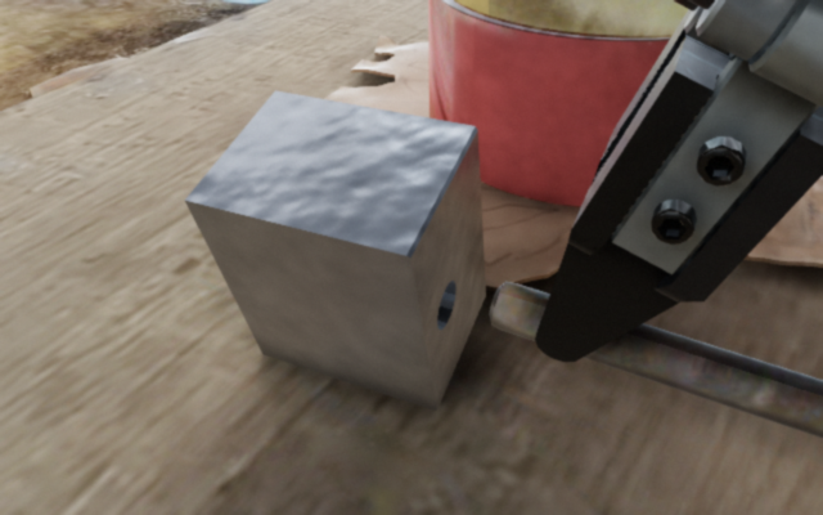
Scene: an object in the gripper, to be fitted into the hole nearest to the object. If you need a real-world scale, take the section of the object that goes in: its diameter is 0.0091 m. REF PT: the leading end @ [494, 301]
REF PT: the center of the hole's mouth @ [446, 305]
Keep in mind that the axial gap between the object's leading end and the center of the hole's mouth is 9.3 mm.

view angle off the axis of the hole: 75 deg
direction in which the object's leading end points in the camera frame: [-0.91, -0.29, 0.28]
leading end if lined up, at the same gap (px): [492, 317]
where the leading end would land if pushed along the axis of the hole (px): [448, 289]

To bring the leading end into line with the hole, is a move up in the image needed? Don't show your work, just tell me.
no

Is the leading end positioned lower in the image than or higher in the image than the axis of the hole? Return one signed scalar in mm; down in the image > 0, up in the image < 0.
-3.0

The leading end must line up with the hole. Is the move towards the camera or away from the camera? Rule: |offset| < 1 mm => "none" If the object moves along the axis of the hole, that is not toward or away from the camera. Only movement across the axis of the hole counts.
away

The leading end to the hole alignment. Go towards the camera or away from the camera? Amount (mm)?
away, 2.1 mm

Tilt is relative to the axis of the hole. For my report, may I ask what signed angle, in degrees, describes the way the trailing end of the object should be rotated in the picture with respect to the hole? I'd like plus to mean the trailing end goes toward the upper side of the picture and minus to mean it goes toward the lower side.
+3°

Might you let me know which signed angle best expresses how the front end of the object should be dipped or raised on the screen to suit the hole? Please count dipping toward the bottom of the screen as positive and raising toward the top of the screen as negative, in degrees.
+3°

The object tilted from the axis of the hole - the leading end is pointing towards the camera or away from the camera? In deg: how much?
towards, 3 deg

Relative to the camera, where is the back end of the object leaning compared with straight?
Away from the camera
